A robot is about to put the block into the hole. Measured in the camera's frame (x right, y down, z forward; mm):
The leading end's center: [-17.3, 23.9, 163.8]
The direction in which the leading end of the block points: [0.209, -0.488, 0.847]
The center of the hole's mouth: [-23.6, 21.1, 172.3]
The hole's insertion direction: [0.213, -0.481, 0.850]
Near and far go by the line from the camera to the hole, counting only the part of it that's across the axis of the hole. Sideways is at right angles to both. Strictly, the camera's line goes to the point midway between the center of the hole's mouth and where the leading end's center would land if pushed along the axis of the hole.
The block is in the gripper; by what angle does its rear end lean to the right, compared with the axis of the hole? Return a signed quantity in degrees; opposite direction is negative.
0
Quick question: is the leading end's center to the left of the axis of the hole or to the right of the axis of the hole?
Right
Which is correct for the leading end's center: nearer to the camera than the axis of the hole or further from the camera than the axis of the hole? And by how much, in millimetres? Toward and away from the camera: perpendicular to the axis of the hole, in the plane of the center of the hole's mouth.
5.1 mm nearer
